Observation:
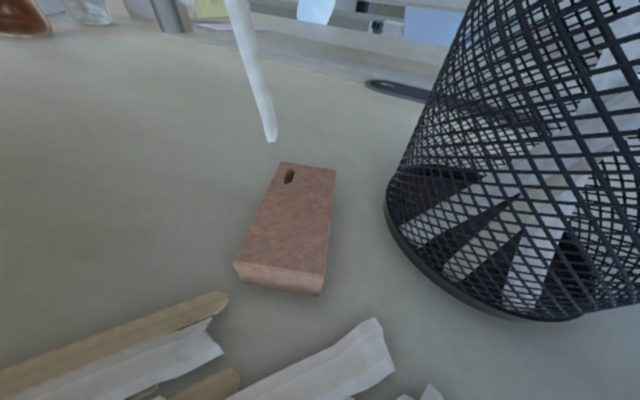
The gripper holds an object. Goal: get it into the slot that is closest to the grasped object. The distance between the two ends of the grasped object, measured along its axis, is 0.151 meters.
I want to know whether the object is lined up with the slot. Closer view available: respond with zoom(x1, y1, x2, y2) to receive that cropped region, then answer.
zoom(120, 0, 430, 310)
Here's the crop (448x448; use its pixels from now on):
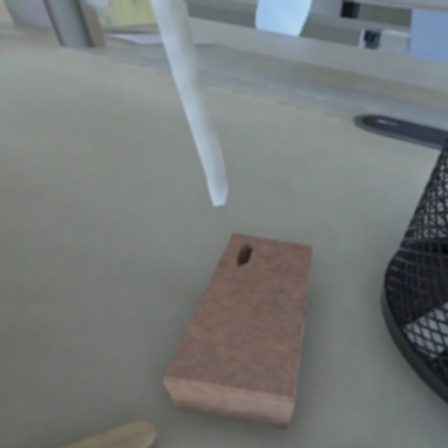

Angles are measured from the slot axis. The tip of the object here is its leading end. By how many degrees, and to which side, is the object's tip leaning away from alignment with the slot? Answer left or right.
10 degrees, right

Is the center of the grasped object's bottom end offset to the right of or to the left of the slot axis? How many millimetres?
4.8 mm left

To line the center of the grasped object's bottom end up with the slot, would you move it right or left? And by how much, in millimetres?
4.8 mm right
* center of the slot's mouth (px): (244, 254)
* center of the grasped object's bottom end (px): (223, 197)
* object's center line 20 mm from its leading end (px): (196, 102)
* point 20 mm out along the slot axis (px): (243, 191)
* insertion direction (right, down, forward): [-0.10, 0.68, 0.72]
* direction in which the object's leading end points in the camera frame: [0.08, 0.66, 0.75]
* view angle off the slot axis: 50 deg
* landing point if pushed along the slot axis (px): (228, 254)
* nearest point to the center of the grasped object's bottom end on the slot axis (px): (243, 197)
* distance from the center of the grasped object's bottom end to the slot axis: 4.8 mm
